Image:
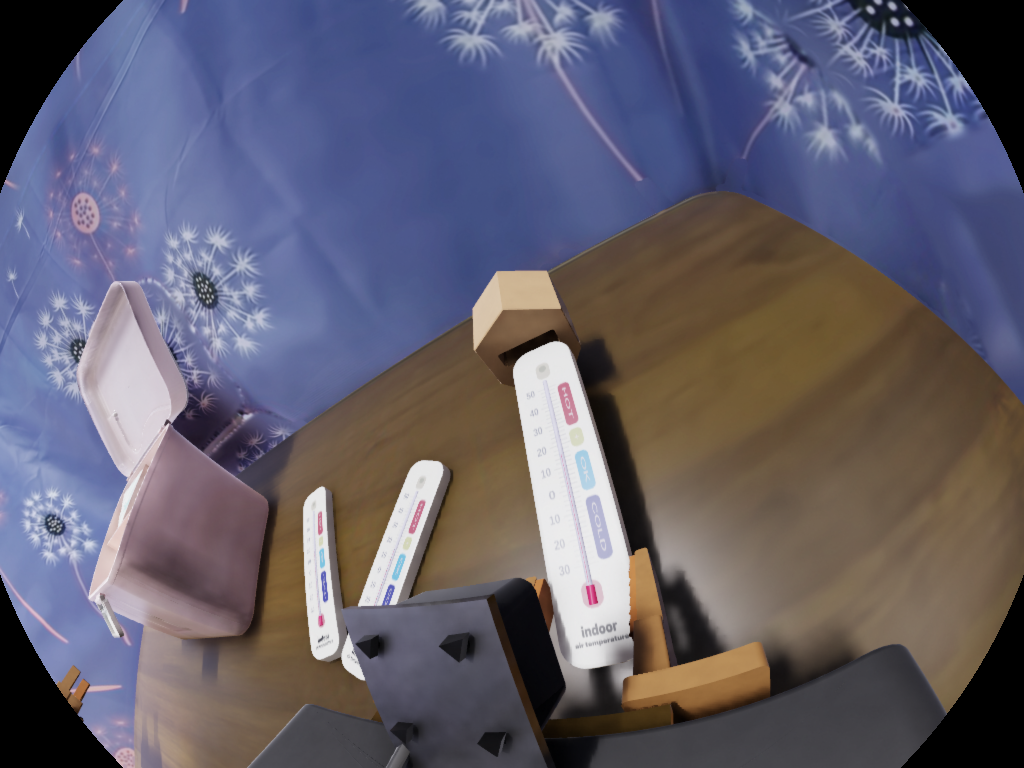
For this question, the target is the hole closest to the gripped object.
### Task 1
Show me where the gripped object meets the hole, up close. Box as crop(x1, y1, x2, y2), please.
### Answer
crop(370, 270, 640, 540)
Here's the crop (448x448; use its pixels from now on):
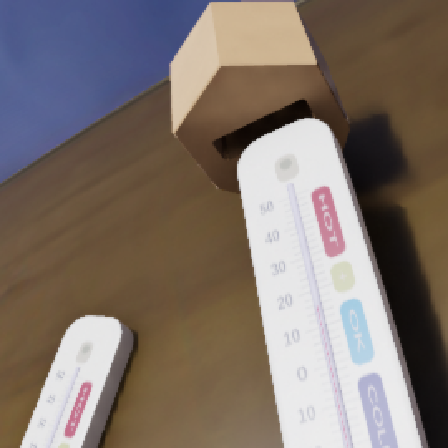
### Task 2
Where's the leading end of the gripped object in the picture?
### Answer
(282, 136)
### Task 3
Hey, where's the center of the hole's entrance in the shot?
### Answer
(263, 130)
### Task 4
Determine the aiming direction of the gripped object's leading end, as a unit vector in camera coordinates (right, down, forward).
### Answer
[-0.13, -0.76, 0.63]
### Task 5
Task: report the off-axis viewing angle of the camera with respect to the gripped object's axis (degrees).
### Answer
47°
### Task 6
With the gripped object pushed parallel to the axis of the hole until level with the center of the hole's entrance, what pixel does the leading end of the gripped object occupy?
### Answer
(281, 130)
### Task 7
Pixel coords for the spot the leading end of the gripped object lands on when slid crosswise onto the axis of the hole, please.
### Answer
(265, 136)
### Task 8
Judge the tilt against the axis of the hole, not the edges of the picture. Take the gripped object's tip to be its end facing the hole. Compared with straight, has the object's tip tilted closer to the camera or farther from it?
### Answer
Closer to the camera.
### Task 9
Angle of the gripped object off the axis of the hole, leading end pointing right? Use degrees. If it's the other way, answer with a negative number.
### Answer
0
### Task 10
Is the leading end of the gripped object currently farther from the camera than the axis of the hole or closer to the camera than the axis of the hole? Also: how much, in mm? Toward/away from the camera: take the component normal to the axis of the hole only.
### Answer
Farther, 2 mm
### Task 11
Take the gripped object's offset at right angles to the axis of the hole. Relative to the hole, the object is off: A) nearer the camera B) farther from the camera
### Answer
B
